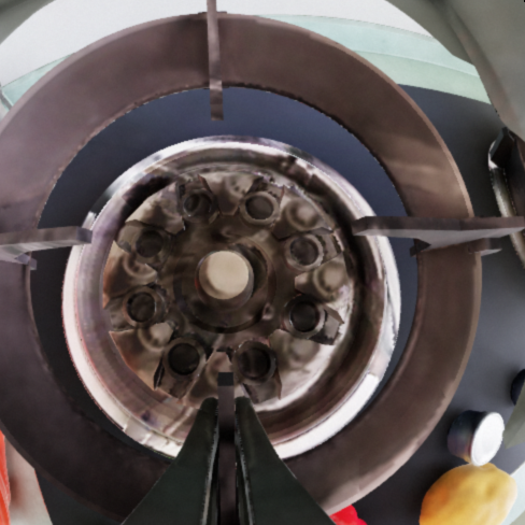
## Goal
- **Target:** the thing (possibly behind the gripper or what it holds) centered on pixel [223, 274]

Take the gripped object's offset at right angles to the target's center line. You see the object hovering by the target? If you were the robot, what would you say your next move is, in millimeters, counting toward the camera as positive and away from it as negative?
+4 mm
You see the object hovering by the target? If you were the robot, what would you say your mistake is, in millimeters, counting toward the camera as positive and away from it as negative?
-4 mm
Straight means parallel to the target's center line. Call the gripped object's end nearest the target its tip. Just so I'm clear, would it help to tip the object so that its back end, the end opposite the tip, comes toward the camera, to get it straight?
No
